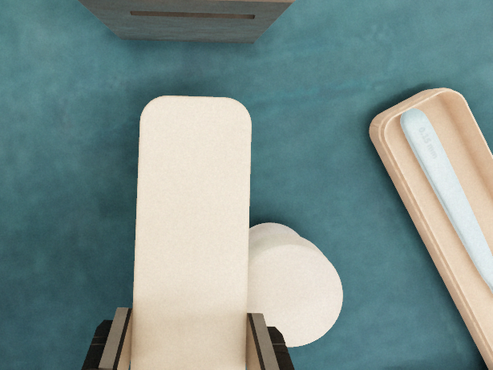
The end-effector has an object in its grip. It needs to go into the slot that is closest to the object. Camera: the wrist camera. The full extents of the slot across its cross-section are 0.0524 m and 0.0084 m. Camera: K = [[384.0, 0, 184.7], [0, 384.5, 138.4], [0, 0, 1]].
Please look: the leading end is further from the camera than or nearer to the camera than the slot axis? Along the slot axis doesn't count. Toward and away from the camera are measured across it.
further
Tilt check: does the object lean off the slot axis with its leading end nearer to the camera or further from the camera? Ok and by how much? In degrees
8° further
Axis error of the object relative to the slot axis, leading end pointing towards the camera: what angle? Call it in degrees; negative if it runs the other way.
-8
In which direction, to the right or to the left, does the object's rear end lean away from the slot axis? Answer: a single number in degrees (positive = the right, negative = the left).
0
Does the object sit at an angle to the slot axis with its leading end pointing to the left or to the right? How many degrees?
0°
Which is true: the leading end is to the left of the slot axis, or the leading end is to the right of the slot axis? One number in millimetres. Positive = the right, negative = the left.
3.0
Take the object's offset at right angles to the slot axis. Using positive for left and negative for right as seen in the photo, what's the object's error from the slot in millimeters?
-3.0 mm
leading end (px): (196, 96)
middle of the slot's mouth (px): (192, 14)
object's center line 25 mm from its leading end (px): (194, 151)
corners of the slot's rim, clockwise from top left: (128, 10), (256, 14), (253, 19), (131, 15)
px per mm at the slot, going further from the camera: 0.6
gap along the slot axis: 33.7 mm
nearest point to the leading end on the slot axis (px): (189, 95)
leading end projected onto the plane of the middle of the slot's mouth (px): (199, 21)
